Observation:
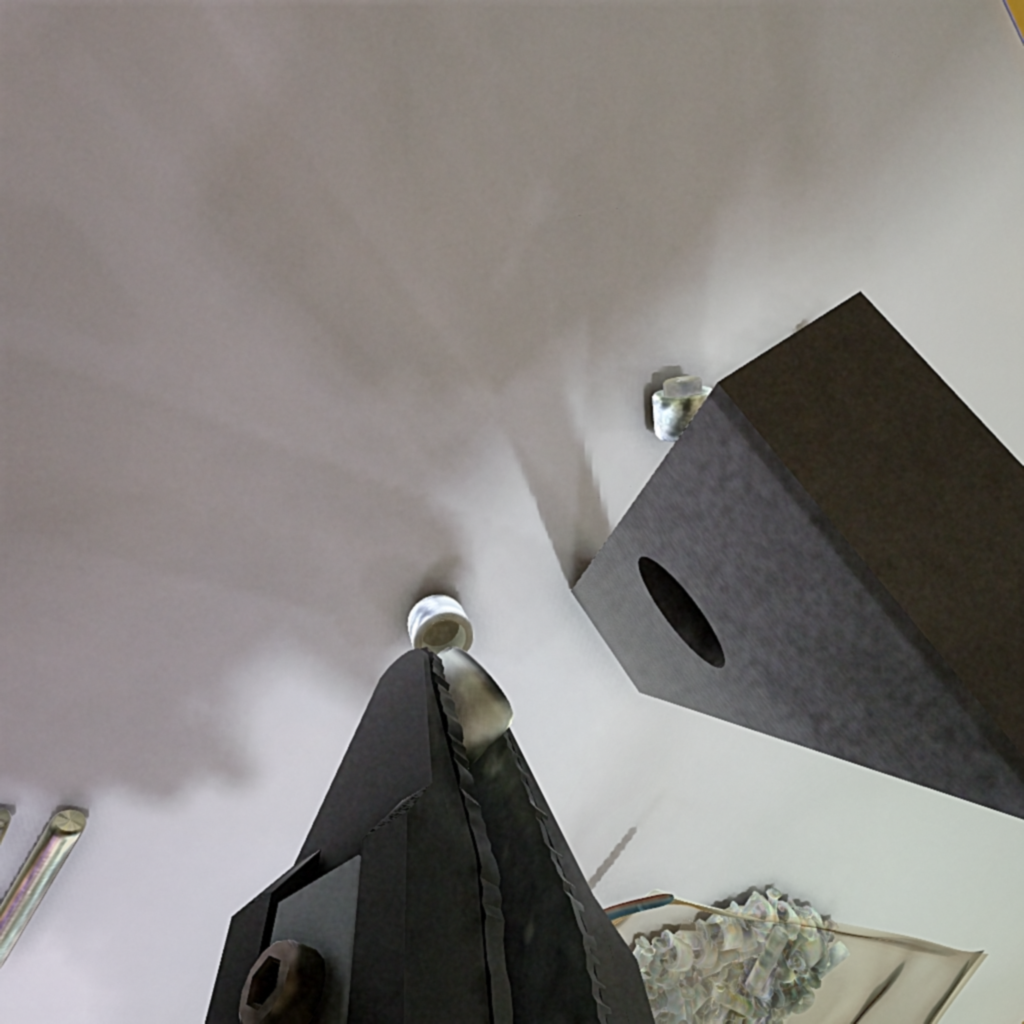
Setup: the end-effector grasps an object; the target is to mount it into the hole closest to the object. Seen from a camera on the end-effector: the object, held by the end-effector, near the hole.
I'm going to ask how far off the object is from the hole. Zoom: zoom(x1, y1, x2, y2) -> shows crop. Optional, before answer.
zoom(370, 400, 810, 840)
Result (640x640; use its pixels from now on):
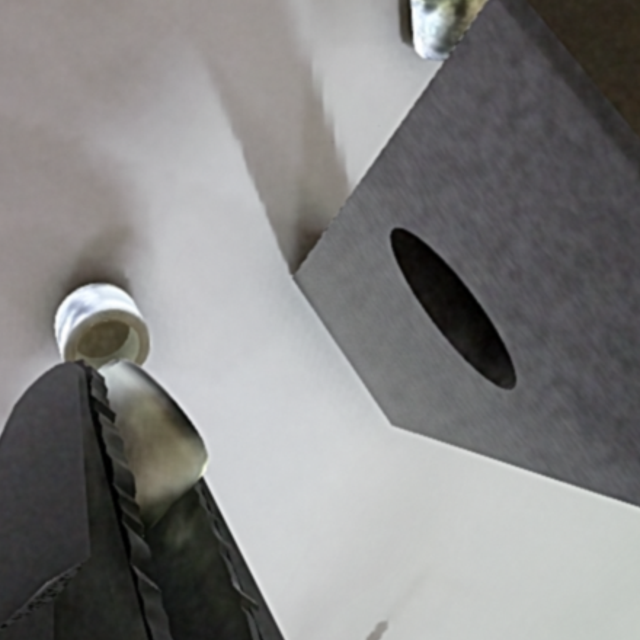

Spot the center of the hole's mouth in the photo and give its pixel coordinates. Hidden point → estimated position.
(449, 307)

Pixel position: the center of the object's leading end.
(168, 404)

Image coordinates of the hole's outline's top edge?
(392, 229)

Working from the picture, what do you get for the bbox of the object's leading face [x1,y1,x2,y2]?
[122, 350, 216, 460]

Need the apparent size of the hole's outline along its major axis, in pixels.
199 px

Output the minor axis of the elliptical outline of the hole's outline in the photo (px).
49 px

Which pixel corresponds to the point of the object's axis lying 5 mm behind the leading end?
(131, 439)

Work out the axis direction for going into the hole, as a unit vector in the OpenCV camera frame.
[0.84, -0.53, 0.11]

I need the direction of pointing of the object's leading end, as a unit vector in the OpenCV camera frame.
[0.73, -0.58, 0.36]

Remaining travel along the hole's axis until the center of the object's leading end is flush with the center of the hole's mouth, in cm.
2.69 cm

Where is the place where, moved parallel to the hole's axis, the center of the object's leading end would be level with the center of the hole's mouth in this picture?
(382, 261)

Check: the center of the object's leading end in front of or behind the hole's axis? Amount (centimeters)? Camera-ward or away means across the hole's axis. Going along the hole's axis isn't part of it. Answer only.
Behind, 1.12 cm

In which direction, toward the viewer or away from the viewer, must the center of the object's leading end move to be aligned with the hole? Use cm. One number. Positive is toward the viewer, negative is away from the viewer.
1.12

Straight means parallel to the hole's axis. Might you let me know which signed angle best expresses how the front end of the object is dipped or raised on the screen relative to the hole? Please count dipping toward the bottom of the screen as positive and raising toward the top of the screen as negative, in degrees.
-9°

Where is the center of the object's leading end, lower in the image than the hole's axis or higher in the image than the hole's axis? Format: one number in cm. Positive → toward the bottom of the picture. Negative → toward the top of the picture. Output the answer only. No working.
-0.72

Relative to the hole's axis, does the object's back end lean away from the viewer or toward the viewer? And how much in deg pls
Toward, 13 degrees

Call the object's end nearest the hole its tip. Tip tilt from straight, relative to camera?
13° away from the camera.
